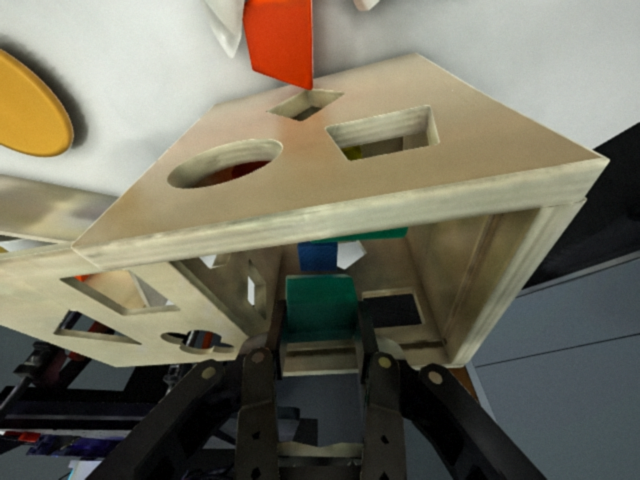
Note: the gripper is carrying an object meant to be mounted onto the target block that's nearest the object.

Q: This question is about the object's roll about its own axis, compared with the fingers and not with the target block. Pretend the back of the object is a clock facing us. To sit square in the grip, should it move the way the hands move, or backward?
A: It should move backward, 7°.
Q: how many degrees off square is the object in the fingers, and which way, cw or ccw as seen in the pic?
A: 7° cw
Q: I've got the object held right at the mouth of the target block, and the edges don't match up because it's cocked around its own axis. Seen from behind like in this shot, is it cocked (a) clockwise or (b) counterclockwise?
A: a
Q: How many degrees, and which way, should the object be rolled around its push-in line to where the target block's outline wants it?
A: 8° counterclockwise.
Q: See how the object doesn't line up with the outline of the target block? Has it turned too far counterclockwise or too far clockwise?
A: clockwise
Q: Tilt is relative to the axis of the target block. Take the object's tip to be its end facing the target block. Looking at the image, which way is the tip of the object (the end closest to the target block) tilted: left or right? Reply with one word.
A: left
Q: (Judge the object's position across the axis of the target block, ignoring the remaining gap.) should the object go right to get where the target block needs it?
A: yes
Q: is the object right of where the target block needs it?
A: no
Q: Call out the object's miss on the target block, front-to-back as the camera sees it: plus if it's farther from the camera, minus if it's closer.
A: -3 mm
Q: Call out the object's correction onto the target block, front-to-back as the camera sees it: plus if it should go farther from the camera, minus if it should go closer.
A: +3 mm
